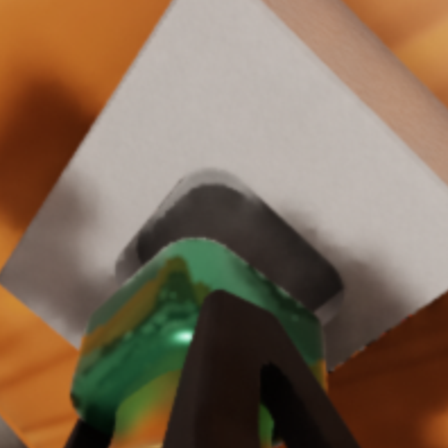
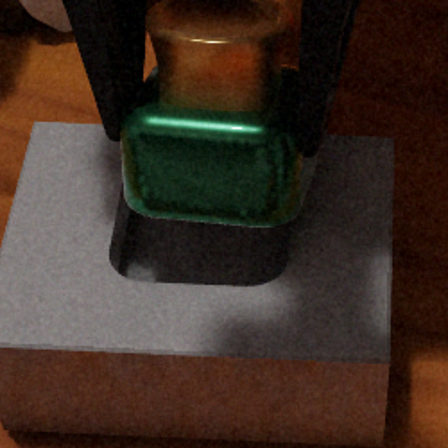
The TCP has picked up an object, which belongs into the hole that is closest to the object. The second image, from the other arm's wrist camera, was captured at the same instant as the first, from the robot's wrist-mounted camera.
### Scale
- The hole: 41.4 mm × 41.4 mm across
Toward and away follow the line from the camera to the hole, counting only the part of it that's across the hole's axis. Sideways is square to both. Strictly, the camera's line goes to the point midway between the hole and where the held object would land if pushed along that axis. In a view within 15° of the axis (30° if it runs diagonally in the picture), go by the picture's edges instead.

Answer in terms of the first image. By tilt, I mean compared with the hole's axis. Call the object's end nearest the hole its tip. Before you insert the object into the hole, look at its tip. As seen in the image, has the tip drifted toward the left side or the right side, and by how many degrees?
The left side, 18 degrees

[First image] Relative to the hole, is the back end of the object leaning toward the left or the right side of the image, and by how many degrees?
Toward the right side, 18 degrees

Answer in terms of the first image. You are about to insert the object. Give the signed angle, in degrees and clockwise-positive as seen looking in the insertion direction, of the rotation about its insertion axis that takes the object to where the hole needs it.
-6°

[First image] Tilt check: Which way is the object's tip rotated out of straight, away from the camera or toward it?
The tip is rotated 4° toward the camera.

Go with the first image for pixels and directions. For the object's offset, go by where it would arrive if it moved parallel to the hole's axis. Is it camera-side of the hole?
No.

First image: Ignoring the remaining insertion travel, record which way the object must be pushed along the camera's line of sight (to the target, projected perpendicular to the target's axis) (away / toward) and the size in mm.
Toward, 5.2 mm

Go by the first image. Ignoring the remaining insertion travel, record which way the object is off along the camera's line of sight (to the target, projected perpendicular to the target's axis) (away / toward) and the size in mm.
Away, 5.2 mm
